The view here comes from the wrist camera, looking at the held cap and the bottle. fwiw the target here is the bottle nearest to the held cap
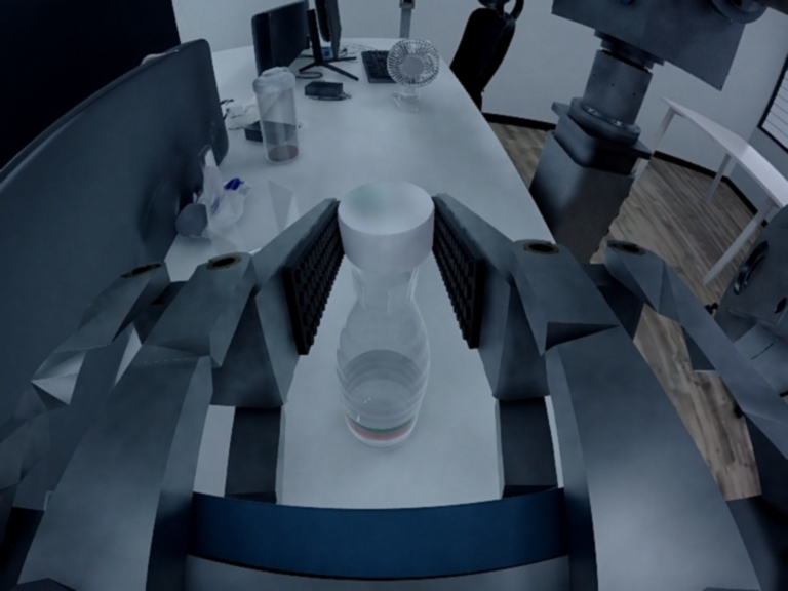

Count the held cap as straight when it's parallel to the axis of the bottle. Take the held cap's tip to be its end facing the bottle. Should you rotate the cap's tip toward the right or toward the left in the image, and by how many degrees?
Toward the left, 5°
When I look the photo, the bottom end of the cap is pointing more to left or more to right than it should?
right
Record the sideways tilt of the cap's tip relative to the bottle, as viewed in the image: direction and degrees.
Right, 5°
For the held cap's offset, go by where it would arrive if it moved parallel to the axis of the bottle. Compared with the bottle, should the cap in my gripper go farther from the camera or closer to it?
It should go farther from the camera.
